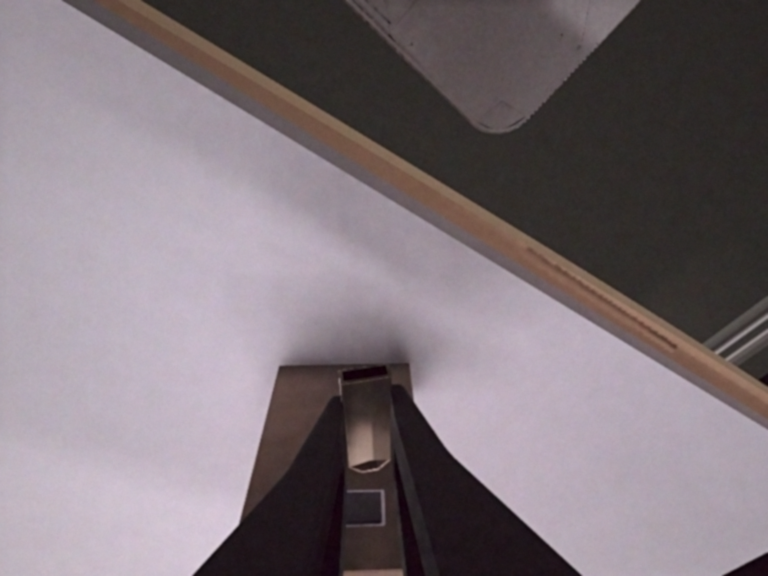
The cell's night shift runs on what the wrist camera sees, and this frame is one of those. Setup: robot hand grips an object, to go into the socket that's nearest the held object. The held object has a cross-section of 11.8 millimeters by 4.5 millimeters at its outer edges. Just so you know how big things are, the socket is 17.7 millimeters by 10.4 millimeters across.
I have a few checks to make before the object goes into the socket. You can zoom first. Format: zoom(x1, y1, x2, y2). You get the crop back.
zoom(210, 310, 460, 560)
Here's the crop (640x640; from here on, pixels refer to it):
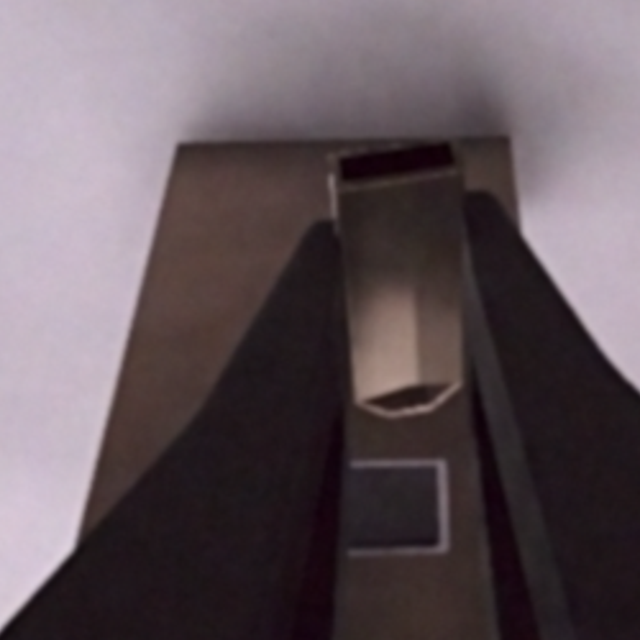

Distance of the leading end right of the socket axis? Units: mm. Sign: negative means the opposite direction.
+5.4

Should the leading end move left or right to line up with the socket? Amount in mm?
Left, 5.4 mm

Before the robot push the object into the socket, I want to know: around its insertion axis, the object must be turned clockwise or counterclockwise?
Clockwise

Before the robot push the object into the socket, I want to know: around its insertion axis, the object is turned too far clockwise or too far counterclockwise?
Too far counterclockwise

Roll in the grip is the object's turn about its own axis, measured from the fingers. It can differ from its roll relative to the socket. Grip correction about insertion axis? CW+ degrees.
+8°

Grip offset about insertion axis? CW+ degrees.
-8°

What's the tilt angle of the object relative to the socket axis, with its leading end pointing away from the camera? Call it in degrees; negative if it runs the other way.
+5

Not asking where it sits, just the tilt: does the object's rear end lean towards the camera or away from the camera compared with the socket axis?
Towards

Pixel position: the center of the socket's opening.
x=364, y=506

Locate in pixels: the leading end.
x=407, y=396

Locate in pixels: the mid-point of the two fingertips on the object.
x=403, y=250

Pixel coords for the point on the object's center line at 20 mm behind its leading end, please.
x=402, y=282

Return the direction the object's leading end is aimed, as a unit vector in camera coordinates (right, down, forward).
[0.01, 0.80, 0.60]

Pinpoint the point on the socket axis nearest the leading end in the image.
x=357, y=400

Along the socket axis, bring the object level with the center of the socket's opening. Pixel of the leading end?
x=410, y=501

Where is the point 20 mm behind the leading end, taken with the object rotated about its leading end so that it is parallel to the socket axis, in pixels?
x=404, y=268
